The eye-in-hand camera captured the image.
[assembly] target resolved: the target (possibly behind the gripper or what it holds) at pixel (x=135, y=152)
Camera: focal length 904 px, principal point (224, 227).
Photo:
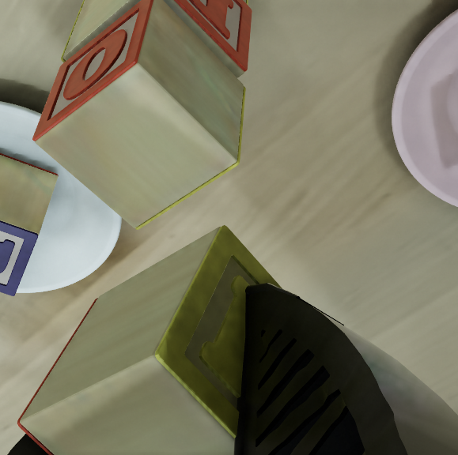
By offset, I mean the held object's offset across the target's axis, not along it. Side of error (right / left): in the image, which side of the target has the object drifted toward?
Right
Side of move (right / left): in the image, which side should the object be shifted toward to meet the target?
Left
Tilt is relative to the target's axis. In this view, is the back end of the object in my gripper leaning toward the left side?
Yes
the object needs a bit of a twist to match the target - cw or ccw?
cw
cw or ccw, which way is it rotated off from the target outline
ccw
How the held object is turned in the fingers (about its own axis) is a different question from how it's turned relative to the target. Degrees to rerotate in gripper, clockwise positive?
+2°
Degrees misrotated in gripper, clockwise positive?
-2°
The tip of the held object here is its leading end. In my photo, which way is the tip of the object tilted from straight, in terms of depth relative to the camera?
Away from the camera
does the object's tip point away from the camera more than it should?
yes
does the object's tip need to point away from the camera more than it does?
no
